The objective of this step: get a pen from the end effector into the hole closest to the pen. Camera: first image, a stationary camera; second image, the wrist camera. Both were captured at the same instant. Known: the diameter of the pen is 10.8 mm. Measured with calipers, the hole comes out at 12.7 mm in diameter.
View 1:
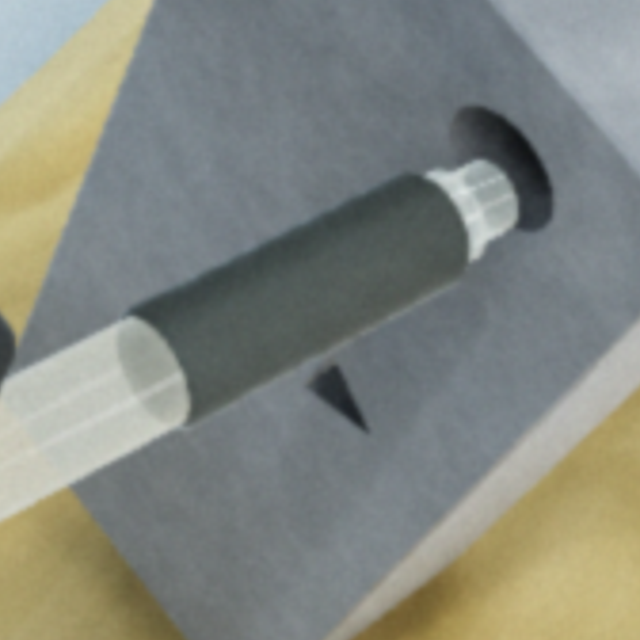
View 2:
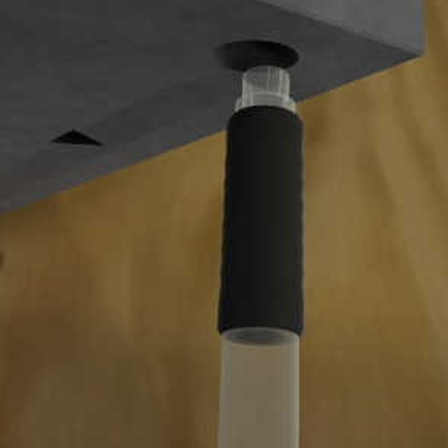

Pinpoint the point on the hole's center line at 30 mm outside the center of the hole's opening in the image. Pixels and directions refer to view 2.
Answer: [249, 266]
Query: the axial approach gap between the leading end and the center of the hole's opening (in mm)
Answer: 2.9 mm
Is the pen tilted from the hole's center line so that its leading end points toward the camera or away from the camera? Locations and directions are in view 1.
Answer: away
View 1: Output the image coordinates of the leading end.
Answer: [491, 195]
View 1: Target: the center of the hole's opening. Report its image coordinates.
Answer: [500, 168]
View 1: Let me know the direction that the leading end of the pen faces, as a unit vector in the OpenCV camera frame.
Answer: [0.81, -0.41, 0.42]
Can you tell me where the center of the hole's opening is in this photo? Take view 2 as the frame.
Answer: [254, 57]
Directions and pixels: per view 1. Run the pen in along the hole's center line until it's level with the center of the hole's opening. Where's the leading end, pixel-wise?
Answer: [515, 178]
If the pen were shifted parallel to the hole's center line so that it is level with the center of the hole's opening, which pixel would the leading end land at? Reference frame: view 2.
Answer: [266, 58]
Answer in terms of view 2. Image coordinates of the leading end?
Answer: [266, 76]
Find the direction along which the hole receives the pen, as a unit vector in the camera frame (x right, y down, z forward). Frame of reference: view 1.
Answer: [0.78, -0.52, 0.34]
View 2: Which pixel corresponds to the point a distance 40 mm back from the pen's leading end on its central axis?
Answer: [259, 361]
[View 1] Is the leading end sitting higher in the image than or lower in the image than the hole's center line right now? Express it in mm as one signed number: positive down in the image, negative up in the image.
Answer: +1.4
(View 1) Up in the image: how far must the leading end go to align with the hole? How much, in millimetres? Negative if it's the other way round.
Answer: +1.4
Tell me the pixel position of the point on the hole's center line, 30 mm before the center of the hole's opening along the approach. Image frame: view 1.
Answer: [240, 348]
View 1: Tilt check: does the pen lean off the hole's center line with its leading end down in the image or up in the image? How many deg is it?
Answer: down, 6 deg
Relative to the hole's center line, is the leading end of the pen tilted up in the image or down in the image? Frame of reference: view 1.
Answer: down
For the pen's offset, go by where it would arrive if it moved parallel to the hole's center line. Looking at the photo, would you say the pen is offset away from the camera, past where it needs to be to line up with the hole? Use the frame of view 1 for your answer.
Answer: No
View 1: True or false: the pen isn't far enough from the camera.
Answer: True
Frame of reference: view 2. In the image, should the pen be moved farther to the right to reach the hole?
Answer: No
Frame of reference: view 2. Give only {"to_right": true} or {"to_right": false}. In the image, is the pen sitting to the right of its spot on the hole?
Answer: {"to_right": true}
